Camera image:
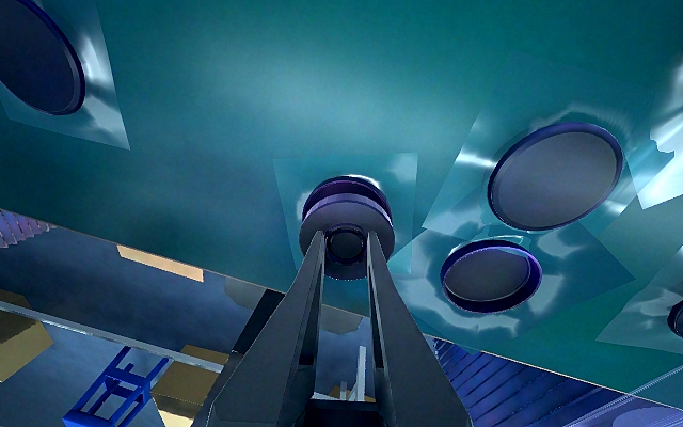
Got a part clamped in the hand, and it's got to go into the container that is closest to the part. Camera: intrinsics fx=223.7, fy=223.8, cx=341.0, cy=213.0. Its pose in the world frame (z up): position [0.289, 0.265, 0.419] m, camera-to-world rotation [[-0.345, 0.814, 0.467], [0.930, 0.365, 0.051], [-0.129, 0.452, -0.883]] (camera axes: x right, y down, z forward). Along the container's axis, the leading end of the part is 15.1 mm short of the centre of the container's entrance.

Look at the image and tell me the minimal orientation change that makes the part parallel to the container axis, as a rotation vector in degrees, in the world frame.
[4, 2, 0]
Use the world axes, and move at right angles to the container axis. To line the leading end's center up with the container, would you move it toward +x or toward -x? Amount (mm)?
2.2 mm +x
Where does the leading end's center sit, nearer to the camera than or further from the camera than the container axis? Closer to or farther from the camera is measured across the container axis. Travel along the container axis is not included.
Nearer
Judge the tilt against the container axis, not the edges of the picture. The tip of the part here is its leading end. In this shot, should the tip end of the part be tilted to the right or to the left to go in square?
It should be tilted to the right.
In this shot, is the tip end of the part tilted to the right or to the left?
It's tilted to the left.
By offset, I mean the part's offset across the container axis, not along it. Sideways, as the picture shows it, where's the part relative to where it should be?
Too far right
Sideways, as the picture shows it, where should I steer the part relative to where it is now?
Further left
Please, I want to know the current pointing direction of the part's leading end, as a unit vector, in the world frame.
[0.04, -0.08, -1.00]
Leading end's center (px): (346, 233)
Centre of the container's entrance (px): (346, 223)
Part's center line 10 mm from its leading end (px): (346, 242)
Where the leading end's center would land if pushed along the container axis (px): (349, 221)
